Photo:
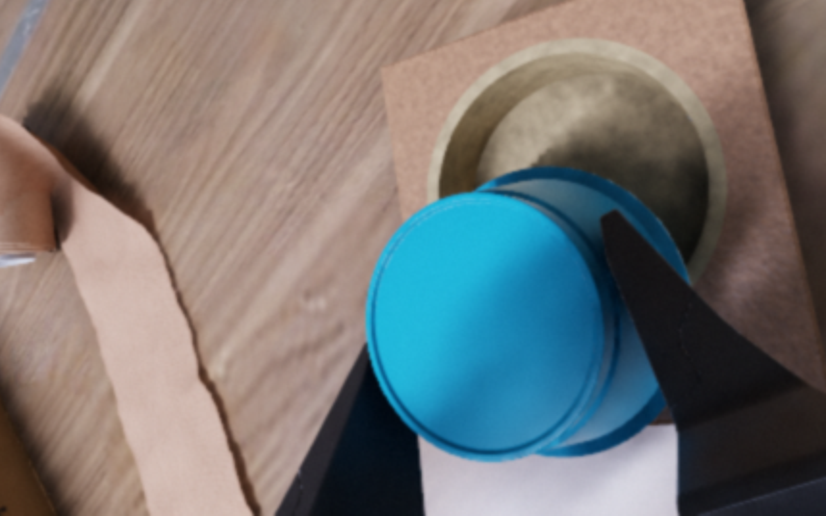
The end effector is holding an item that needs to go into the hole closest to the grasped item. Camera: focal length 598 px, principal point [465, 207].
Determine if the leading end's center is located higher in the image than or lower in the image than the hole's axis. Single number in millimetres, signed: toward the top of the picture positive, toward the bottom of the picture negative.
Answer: -31.9
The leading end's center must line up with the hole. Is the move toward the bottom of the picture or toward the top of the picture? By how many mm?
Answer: up, 31.9 mm
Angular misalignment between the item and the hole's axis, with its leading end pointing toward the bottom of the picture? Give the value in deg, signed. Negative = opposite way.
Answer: 1.4
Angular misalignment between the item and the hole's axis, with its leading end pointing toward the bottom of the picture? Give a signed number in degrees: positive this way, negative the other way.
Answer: 1.4
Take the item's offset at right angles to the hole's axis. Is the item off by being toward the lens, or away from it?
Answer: Away from the lens, 3.1 mm.
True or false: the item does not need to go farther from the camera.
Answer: True
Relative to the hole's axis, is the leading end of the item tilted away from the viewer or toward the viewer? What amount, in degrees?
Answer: toward, 1.4 deg
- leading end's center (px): [544, 307]
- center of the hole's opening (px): [559, 190]
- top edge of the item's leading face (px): [538, 168]
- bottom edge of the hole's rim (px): [567, 331]
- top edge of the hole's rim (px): [552, 54]
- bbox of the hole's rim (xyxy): [438, 53, 709, 330]
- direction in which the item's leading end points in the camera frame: [0.47, 0.07, 0.88]
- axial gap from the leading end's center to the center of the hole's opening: 9.3 mm
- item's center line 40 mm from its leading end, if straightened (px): [481, 327]
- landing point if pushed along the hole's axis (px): [555, 304]
